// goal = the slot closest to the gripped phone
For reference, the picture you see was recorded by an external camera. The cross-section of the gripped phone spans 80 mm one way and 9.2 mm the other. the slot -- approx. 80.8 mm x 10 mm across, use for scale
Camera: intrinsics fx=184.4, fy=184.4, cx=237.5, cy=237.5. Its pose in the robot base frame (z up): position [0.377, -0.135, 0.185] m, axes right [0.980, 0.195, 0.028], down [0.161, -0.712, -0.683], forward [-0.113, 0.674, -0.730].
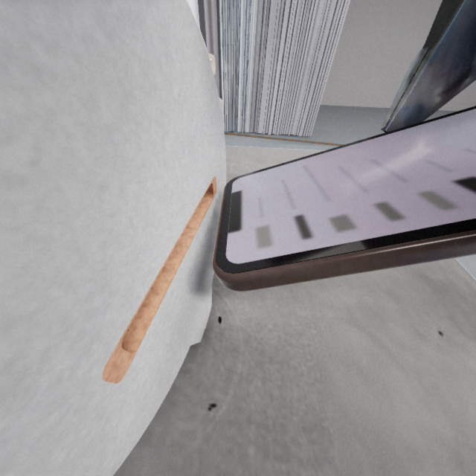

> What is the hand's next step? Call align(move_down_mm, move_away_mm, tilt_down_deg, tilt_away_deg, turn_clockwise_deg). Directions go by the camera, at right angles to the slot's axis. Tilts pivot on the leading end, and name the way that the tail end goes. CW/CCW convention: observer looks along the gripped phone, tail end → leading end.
align(11.5, -16.7, 21, 6, -4)

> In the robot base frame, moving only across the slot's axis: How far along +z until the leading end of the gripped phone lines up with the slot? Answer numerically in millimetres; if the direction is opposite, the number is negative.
+4.2

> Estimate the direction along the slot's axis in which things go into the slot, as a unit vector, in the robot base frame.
[-1.00, 0.00, 0.00]
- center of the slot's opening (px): (185, 241)
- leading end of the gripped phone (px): (221, 221)
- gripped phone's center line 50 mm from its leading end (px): (327, 194)
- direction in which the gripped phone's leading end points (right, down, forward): [-0.95, 0.21, 0.21]
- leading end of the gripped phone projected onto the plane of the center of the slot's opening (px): (202, 218)
